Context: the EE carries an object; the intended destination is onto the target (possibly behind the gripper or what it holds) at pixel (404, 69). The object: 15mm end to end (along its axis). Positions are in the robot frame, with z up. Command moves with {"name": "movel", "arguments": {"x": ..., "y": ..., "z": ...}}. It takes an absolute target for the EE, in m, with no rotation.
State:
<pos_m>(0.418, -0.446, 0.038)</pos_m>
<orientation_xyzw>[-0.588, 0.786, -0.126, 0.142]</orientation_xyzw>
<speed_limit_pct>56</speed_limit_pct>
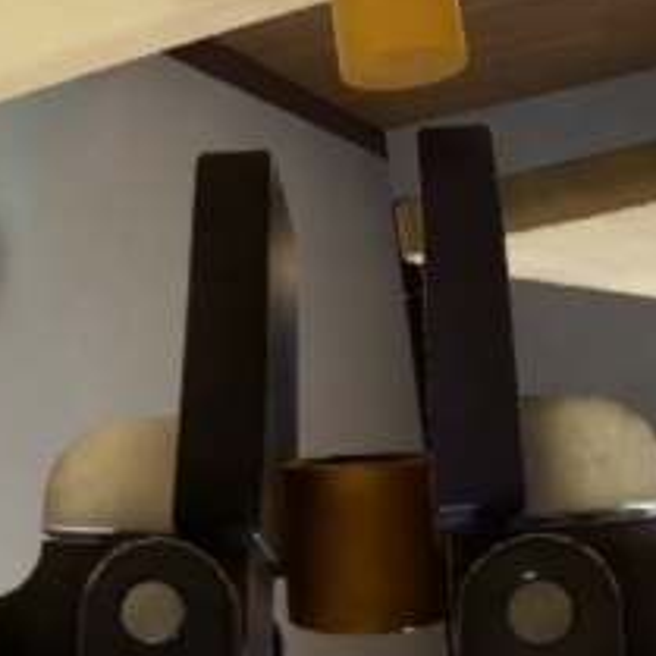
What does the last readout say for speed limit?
56%
